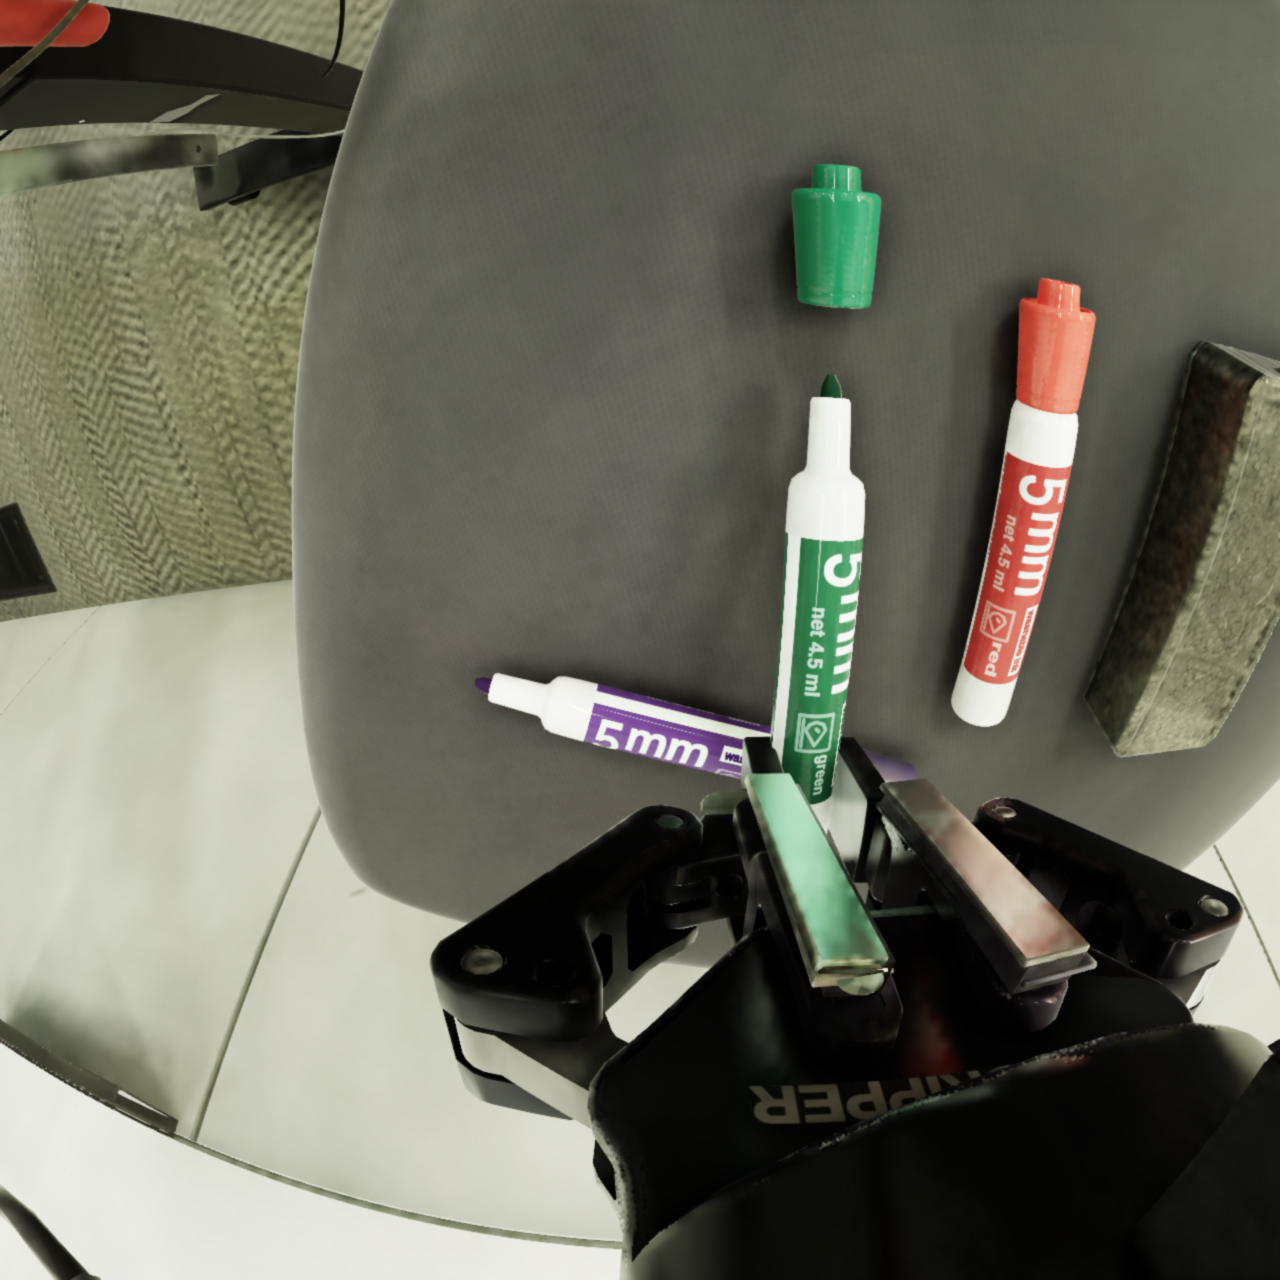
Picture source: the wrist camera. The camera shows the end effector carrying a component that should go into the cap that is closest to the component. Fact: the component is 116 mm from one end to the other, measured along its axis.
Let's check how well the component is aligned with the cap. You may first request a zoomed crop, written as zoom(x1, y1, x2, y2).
zoom(690, 250, 960, 520)
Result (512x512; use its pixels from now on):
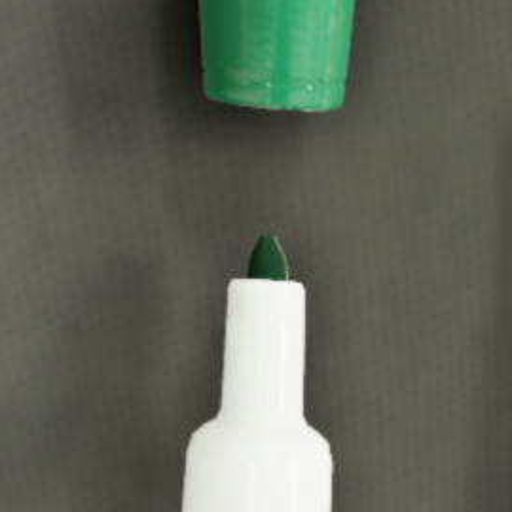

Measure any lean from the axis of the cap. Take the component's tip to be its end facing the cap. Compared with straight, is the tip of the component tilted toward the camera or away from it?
The tip is tilted 16.3° away from the camera.

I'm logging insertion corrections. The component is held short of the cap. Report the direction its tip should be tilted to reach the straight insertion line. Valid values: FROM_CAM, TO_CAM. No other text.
TO_CAM

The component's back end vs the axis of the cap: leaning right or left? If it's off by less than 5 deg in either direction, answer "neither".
neither

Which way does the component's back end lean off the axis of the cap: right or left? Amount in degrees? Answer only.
right, 2.0 deg

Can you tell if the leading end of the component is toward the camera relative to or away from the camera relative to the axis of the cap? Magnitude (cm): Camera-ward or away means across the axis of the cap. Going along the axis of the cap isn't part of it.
toward, 0.20 cm

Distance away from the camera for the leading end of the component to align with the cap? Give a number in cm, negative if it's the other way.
0.20
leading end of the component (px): [267, 236]
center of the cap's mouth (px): [273, 100]
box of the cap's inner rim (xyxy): [212, 92, 334, 110]
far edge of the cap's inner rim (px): [273, 94]
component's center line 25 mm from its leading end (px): [259, 452]
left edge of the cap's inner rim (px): [212, 96]
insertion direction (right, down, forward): [-0.05, -0.81, -0.59]
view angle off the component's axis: 86.6 deg
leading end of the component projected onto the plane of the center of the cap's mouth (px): [274, 103]
